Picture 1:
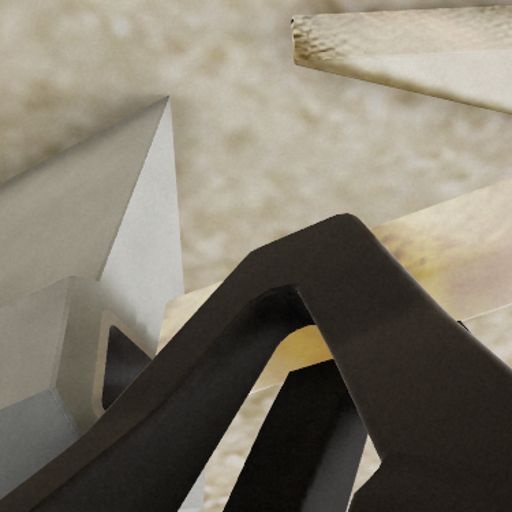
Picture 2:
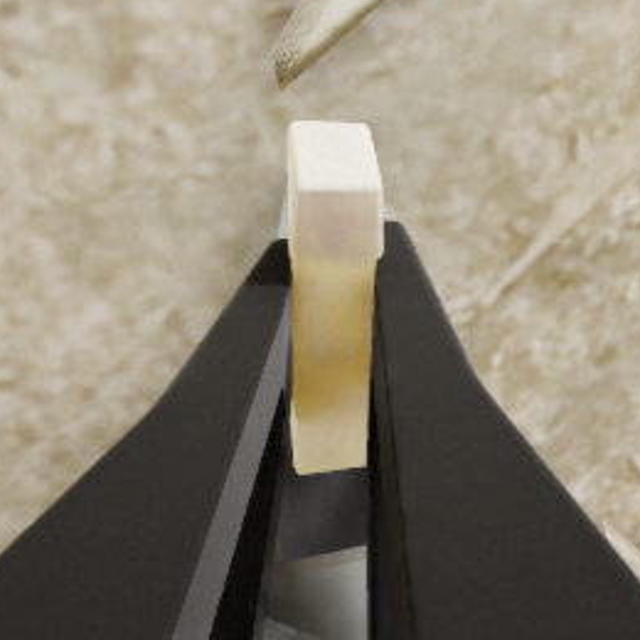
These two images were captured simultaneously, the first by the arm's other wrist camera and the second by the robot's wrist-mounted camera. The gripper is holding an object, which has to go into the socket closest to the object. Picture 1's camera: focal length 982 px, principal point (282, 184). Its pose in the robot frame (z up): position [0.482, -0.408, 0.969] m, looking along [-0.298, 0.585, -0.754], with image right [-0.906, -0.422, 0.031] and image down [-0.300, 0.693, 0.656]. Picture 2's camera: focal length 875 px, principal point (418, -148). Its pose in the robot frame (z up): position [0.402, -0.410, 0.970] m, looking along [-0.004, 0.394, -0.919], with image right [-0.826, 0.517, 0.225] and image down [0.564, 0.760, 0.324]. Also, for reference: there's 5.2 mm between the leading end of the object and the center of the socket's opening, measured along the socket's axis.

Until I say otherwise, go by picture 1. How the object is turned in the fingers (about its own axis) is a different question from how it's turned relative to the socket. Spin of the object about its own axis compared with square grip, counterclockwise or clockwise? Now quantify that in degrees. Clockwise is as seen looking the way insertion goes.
Counterclockwise, 9 degrees
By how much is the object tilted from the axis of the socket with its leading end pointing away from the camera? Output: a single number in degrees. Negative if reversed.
5
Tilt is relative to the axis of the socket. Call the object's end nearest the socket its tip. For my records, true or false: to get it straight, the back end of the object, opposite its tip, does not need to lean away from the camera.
False
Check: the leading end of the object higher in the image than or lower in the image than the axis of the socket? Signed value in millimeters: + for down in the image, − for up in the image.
-2.2
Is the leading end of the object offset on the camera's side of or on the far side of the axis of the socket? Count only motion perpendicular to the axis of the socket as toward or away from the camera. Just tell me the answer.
Far side
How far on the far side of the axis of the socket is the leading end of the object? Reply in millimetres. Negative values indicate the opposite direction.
3.4
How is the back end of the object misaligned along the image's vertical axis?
Tilted down
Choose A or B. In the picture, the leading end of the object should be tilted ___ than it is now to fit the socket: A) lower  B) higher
A
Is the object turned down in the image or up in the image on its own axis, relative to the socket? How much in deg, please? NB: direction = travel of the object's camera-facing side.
Up, 2 degrees
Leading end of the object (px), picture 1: (180, 356)
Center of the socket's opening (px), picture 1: (140, 393)
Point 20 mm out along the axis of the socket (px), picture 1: (279, 335)
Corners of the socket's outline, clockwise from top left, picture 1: (110, 321), (176, 381), (170, 465), (99, 406)
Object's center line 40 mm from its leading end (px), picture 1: (477, 253)
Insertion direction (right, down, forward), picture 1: [-0.86, 0.40, 0.32]
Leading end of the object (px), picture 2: (335, 433)
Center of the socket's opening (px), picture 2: (333, 495)
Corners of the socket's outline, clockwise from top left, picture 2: (271, 456), (380, 436), (399, 538), (279, 564)
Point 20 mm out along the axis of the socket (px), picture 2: (334, 373)
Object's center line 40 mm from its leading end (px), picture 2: (335, 197)
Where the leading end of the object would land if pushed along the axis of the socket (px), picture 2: (335, 463)
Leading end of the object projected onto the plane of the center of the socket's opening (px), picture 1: (146, 370)
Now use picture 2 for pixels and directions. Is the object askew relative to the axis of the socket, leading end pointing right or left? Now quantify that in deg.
0 degrees
